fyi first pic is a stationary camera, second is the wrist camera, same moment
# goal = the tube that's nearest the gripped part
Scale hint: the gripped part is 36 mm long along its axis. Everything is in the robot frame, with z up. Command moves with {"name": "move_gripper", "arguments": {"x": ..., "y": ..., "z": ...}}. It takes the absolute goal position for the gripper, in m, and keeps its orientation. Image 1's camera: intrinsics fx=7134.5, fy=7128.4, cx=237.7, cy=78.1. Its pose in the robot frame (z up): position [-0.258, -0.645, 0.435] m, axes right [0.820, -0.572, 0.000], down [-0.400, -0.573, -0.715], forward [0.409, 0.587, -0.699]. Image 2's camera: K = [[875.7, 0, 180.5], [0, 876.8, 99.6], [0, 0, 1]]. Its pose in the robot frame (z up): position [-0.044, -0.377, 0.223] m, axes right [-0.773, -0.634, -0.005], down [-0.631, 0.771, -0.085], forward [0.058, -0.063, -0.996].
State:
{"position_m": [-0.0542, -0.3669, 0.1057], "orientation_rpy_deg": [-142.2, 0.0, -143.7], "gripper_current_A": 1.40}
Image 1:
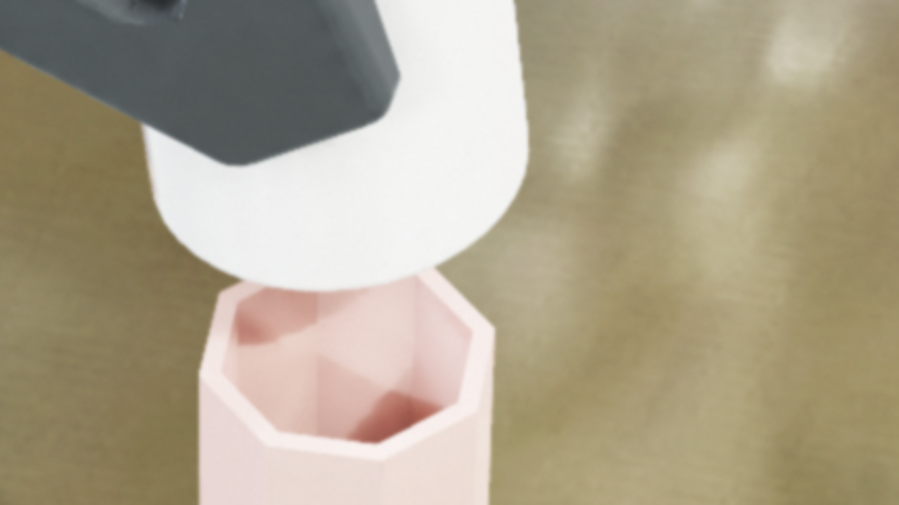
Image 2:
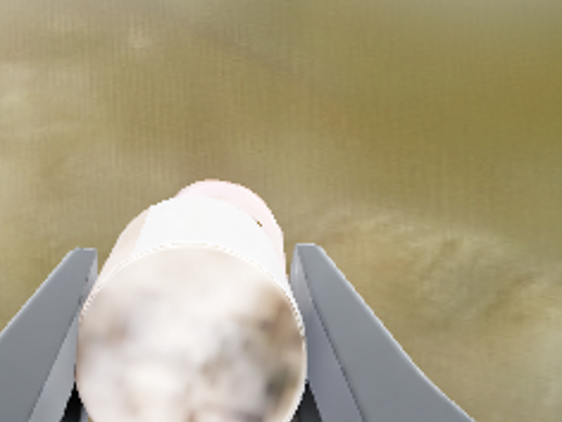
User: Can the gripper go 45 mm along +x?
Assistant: {"name": "move_gripper", "arguments": {"x": -0.0092, "y": -0.3669, "z": 0.1057}}

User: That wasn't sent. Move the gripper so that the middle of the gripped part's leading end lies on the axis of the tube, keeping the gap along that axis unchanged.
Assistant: {"name": "move_gripper", "arguments": {"x": -0.0570, "y": -0.3719, "z": 0.1057}}
